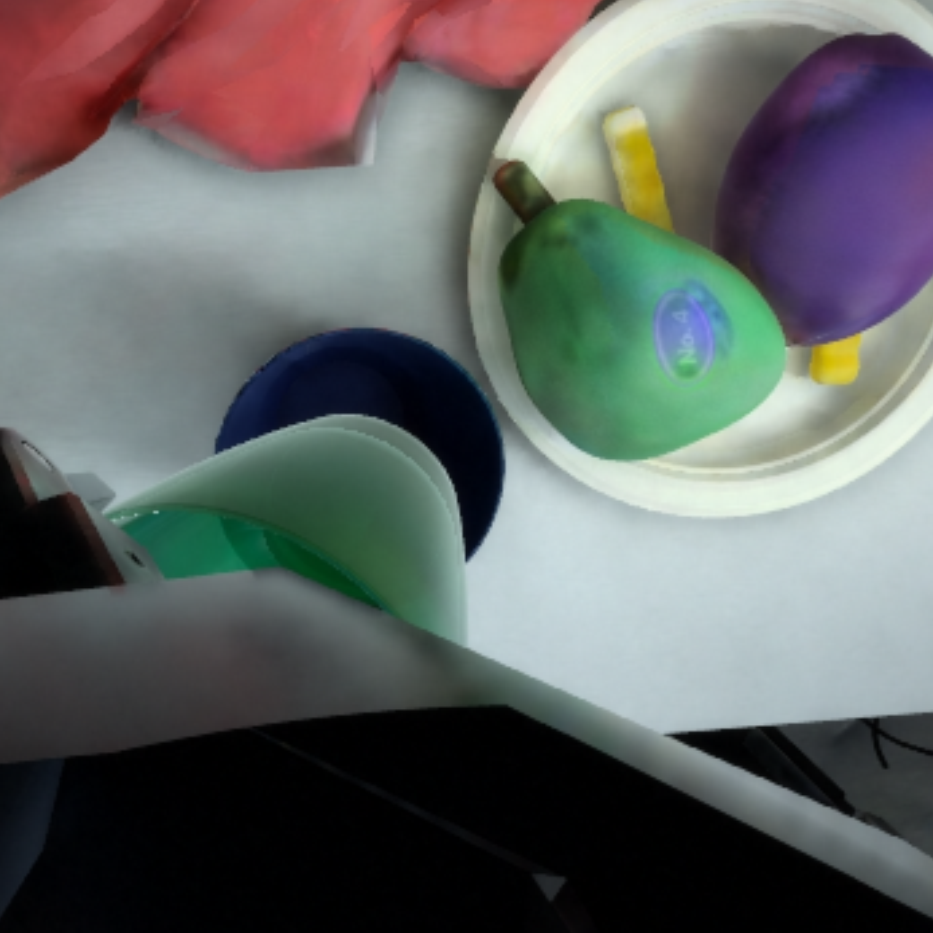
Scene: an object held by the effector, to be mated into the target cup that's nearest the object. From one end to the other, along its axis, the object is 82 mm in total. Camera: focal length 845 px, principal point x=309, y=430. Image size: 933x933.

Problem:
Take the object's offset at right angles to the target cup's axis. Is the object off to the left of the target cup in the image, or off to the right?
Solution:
It's off to the left.
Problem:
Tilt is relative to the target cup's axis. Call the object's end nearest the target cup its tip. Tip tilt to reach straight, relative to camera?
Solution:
4° away from the camera.
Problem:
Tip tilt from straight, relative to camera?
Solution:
4° toward the camera.
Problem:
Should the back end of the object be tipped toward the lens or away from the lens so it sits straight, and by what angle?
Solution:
Toward the lens, 4°
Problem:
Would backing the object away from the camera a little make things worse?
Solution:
Yes
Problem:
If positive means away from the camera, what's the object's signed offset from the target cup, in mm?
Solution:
+3.4 mm
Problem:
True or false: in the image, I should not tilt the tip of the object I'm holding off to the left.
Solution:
False
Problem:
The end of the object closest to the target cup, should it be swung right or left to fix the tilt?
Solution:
It should be swung left.
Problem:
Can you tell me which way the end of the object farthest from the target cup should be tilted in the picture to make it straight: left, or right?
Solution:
Right
